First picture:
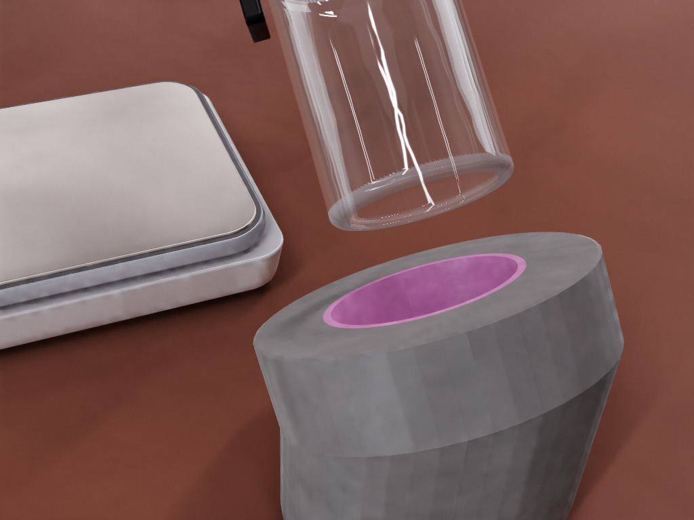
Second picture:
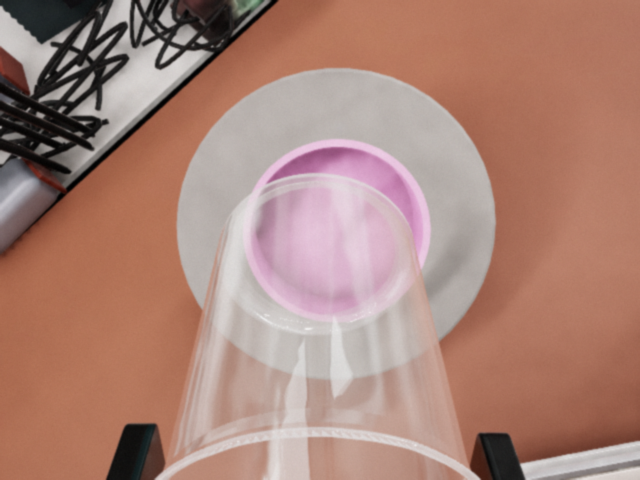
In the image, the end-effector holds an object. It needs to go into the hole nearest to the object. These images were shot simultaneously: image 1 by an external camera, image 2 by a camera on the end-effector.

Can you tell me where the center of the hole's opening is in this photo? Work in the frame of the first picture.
[423, 288]

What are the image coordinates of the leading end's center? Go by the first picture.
[423, 201]

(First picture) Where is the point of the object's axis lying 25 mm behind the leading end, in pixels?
[403, 134]

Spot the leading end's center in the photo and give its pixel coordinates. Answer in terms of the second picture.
[316, 255]

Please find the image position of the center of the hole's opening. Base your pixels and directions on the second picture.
[337, 234]

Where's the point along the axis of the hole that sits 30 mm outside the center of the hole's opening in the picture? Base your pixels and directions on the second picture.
[341, 254]

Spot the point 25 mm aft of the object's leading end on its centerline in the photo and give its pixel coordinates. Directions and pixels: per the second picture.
[316, 304]

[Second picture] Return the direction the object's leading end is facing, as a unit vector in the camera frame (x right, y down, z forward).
[0.00, -0.57, 0.82]

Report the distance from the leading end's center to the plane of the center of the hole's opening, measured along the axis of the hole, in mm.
30

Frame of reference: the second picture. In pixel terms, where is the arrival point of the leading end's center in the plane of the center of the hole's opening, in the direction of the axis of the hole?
[315, 236]

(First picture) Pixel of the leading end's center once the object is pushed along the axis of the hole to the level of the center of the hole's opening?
[445, 281]

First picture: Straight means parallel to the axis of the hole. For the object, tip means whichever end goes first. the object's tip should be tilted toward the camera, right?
no

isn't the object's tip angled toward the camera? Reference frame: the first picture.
yes

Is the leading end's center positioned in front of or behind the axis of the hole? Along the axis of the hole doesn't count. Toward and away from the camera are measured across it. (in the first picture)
Behind

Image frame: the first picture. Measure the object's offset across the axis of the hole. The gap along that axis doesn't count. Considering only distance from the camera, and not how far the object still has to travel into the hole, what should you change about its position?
Move it closer to the camera

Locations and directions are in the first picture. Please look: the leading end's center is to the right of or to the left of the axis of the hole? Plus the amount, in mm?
8 mm right

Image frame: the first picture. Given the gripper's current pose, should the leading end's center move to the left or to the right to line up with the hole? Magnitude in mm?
8 mm left

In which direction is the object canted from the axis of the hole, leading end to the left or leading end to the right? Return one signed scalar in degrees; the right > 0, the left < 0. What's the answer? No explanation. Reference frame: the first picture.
1

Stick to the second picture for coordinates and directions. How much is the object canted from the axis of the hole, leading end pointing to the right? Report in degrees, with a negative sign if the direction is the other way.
1

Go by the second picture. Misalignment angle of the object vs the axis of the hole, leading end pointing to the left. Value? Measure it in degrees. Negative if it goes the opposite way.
-1
